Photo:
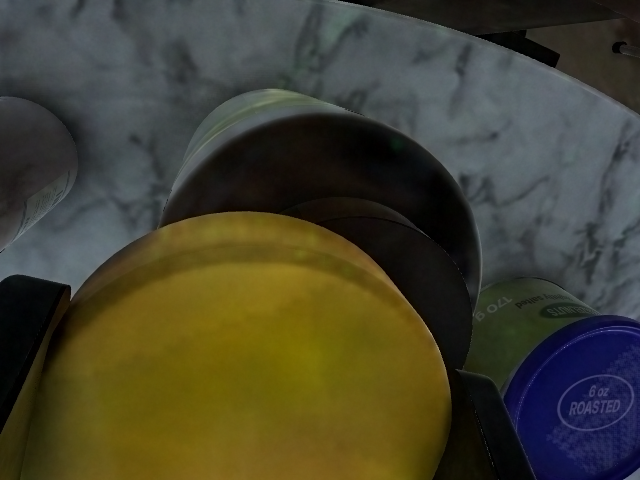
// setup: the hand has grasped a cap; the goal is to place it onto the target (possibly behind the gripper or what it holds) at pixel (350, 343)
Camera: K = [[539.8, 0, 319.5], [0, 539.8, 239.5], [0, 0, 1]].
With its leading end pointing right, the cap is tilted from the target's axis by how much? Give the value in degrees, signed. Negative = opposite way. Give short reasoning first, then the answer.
Leading end at (242, 387)
10 mm back along its center line: (246, 429)
If it were straight, that would be at (245, 429)
The difference has a component of 0.2 px right
At about 7.63 px/mm, that's 0.2 / 7.63 = 0.0 mm
Its tail end leans asin(0.0 / 10) = 0° that way
So: 0
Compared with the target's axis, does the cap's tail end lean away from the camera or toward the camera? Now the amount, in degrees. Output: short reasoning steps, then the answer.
If it were straight, the cap would be seen about 33° from end-on
It's seen about 33° from end-on
Its tail end leans 33 - 33 = 0°
So: 0°
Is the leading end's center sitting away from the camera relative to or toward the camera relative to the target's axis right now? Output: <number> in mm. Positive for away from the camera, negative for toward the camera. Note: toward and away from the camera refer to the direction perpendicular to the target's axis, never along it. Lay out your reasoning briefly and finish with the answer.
Leading end at (242, 387), target at (350, 343)
Gap along the axis ≈ 16.2 mm
Pushed straight on, it lands at (239, 336)
Its miss has a component of 37.5 px toward the camera
Scale that way ≈ 4.84 px/mm
Offset = 37.5 / 4.84 = 7.7 mm
So: -7.7
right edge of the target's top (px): (473, 306)
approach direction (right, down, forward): [-0.17, -0.30, 0.94]
